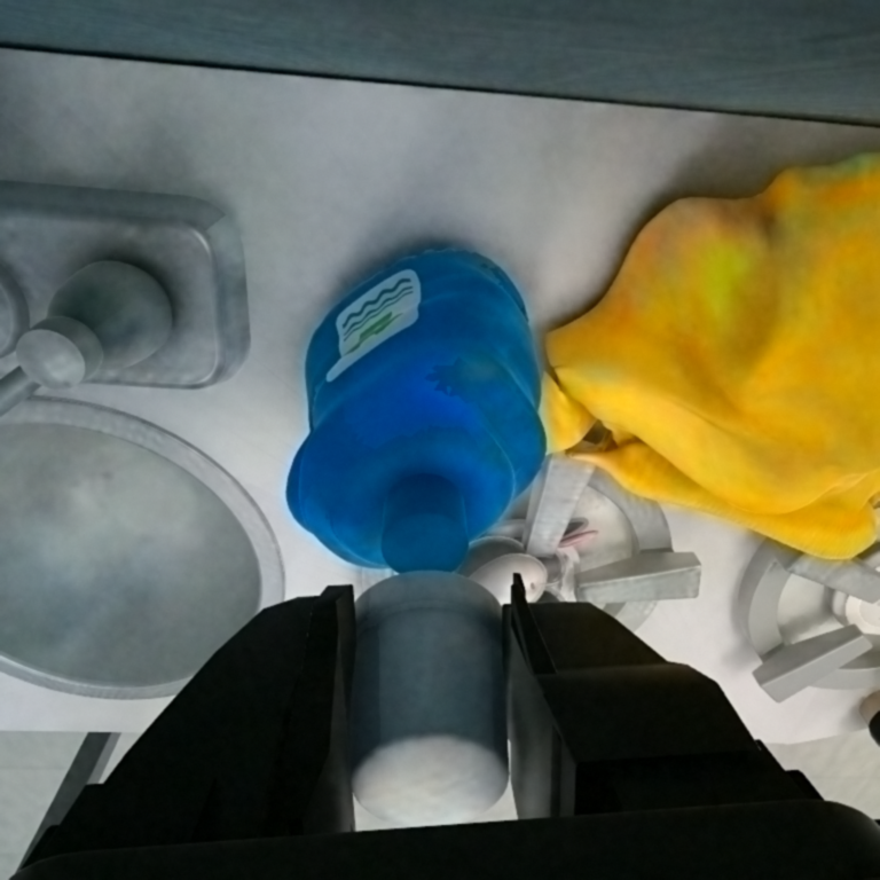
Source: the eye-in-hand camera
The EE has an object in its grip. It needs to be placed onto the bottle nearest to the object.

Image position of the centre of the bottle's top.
[424, 548]
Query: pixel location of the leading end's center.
[425, 630]
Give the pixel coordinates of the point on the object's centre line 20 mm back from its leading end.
[429, 754]
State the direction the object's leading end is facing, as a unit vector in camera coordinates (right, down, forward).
[-0.04, -0.48, 0.88]
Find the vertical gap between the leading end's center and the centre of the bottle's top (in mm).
16 mm
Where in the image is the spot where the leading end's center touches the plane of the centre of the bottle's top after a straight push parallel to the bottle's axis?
[424, 560]
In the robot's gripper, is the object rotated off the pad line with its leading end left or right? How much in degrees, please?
Right, 1°
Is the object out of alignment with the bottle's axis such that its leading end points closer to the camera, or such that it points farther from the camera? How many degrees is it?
Farther, 1°
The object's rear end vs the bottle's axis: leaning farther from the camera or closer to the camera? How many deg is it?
Closer, 1°
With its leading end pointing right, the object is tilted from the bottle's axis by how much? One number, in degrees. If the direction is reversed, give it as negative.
0
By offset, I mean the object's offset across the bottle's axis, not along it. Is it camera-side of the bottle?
No.
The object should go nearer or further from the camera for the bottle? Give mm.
Nearer, 3 mm.
